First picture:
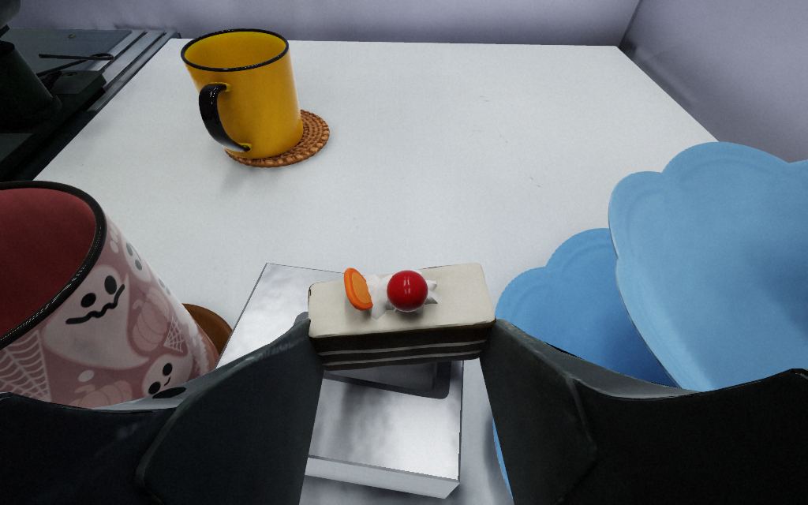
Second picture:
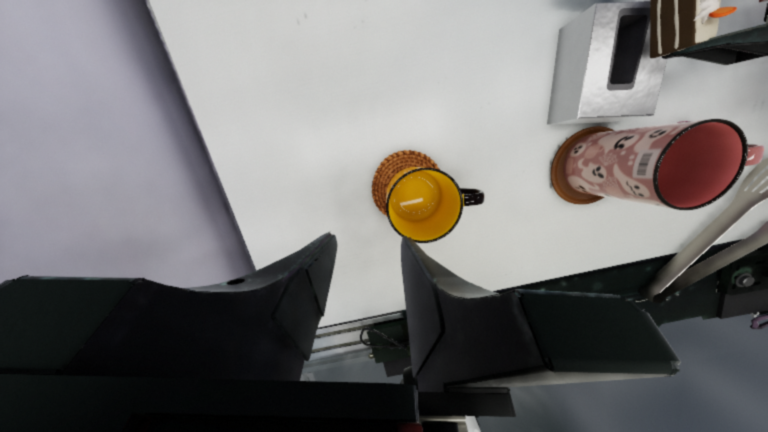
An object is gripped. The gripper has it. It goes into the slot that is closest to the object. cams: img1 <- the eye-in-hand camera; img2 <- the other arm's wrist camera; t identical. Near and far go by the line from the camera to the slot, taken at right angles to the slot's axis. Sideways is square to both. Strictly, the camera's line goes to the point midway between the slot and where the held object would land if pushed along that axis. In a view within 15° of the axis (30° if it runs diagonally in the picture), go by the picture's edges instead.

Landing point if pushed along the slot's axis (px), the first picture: [398, 361]
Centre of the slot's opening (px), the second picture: [627, 50]
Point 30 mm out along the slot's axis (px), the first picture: [365, 320]
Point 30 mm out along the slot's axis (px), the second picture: [658, 37]
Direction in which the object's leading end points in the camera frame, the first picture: [-0.01, 0.59, 0.81]
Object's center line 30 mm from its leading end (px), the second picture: [701, 3]
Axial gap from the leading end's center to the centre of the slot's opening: 24.7 mm
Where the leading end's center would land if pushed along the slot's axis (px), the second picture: [633, 34]
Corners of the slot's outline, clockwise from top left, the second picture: [620, 15], [648, 14], [633, 83], [607, 84]
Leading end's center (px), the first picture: [399, 337]
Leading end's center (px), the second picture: [659, 22]
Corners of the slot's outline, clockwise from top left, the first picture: [310, 313], [440, 332], [435, 392], [290, 370]
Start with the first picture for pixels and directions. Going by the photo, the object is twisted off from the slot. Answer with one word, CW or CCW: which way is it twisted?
CCW
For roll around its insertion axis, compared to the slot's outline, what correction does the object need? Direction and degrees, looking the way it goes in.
Clockwise 14.1°
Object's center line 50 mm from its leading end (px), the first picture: [399, 276]
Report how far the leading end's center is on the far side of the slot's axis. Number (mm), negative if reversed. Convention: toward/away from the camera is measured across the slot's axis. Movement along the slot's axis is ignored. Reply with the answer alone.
-6.3
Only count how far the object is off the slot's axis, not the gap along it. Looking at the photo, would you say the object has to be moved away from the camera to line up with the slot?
Yes
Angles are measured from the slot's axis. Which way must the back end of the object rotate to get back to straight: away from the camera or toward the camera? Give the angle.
Away from the camera, 4.2°
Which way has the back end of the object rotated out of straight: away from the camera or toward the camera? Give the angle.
Toward the camera, 4.2°
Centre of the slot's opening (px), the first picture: [368, 350]
